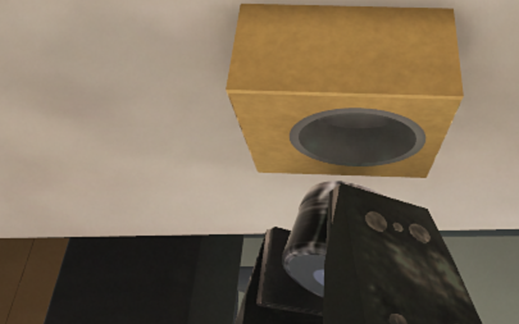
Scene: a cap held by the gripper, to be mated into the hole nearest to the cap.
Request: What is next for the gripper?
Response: Swing the cap's back end 15 deg right and 15 deg away from the camera, pivoting on its leading end. Move the cap 11.8 mm toward the camera. Then guide it straight in.
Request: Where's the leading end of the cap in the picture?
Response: (356, 215)
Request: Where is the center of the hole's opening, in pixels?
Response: (357, 140)
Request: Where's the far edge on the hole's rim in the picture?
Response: (356, 163)
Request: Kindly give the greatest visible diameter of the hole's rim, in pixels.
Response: 117 px
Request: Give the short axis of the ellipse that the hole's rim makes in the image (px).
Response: 50 px
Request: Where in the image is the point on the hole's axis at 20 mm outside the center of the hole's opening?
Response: (356, 210)
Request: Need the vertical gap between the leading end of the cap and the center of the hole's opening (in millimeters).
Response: 17.8 mm
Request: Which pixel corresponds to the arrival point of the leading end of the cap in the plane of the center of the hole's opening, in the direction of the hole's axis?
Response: (357, 157)
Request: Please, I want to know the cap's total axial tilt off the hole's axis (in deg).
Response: 21 deg
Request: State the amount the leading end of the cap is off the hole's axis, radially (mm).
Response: 11.8 mm
